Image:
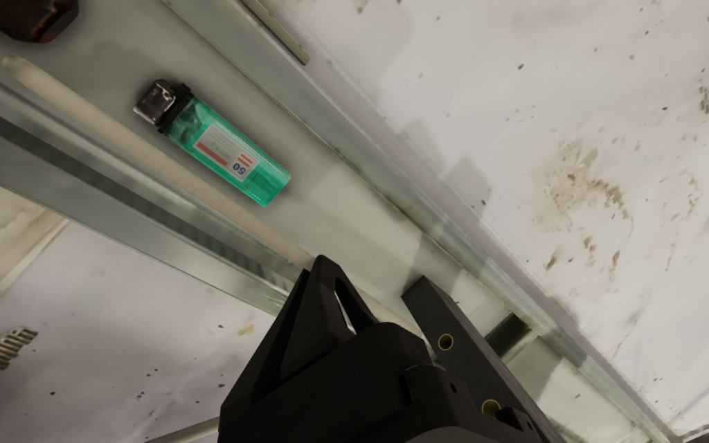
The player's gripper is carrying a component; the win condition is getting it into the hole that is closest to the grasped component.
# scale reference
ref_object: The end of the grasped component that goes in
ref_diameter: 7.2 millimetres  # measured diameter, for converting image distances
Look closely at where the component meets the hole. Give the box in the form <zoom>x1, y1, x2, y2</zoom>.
<zoom>370, 300, 470, 400</zoom>
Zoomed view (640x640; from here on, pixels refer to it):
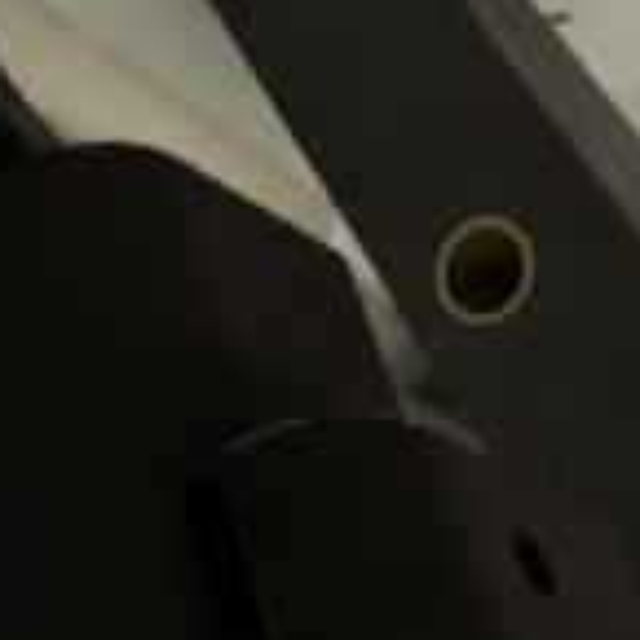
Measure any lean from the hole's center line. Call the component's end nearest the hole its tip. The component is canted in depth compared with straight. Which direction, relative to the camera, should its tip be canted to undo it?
Away from the camera
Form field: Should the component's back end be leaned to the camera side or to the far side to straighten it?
The back end should be leaned 2° to the camera side.
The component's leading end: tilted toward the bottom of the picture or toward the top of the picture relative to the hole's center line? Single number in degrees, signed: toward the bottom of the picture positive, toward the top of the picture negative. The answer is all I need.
1
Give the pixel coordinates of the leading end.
[308, 228]
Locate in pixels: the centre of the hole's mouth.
[483, 269]
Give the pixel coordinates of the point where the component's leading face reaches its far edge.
[284, 212]
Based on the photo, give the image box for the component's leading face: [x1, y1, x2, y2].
[277, 192, 339, 264]
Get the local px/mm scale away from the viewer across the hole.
8.2
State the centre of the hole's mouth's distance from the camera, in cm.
25.8 cm
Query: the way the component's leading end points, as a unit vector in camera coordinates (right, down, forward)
[0.67, 0.55, 0.50]
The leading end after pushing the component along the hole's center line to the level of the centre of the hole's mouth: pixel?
[480, 336]
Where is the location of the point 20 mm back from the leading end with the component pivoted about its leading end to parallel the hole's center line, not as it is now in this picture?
[184, 150]
